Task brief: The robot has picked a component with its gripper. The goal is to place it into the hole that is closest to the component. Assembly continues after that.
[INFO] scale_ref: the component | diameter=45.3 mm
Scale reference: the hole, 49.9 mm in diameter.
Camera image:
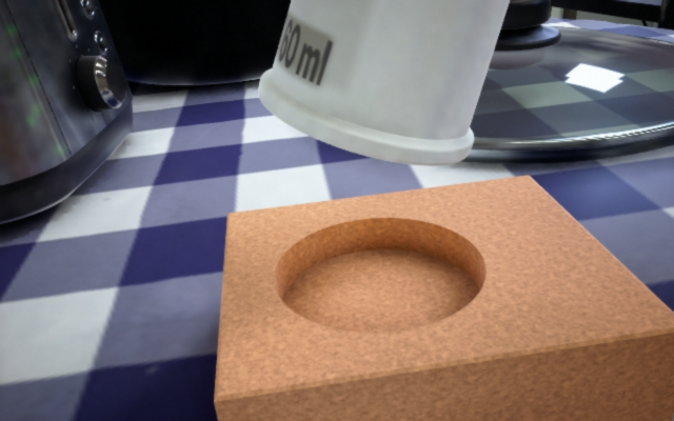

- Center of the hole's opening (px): [378, 266]
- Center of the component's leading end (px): [364, 119]
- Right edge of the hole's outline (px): [484, 260]
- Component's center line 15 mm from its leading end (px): [385, 48]
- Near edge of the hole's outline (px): [382, 332]
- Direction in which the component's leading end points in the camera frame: [-0.26, 0.87, 0.42]
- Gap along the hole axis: 37 mm
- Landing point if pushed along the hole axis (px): [373, 270]

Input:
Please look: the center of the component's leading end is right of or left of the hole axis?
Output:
Left

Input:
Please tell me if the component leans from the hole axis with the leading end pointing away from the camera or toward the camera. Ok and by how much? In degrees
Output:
Toward, 1.2 degrees

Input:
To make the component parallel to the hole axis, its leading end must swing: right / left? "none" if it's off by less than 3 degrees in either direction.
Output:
Right

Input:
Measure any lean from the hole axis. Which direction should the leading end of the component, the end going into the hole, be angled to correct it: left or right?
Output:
right

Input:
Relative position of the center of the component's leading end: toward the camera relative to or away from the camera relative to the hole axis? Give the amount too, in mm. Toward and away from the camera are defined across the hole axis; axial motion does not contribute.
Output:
Toward, 2 mm
